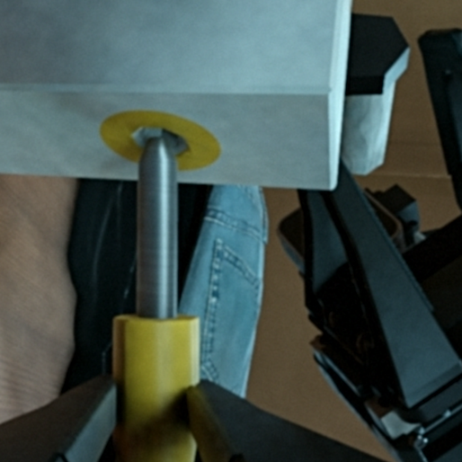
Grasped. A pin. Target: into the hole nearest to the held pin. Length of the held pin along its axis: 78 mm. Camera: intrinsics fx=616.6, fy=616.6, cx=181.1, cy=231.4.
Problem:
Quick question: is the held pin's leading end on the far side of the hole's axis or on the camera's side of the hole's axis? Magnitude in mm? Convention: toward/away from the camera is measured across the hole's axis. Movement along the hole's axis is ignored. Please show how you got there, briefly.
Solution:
Leading end at (157, 138), hole at (160, 142)
Gap along the axis ≈ 1.3 mm
Pushed straight in, it lands at (159, 132)
Its miss has a component of 10.0 px towards the camera
Scale that way ≈ 2.19 px/mm
Offset = 10.0 / 2.19 = 4.6 mm
Answer: Camera's side, 4.6 mm
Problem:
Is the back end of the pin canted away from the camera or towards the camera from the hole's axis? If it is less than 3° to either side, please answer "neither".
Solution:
Away
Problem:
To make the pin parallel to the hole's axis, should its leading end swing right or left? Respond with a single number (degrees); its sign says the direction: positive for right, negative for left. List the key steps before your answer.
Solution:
Leading end at (157, 138)
50 mm back along its center line: (156, 386)
If it were straight, that would be at (110, 387)
The difference has a component of 47.5 px right
At about 5.3 px/mm, that's 47.5 / 5.3 = 9.0 mm
Its back end leans asin(9.0 / 50) = 10° that way, so its leading end points left
Answer: 10
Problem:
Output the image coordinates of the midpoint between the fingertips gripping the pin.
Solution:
(154, 413)
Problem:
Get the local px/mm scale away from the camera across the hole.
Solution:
2.1
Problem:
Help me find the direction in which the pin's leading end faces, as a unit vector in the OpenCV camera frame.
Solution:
[0.00, -1.00, 0.05]
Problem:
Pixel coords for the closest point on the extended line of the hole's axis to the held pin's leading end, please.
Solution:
(159, 148)
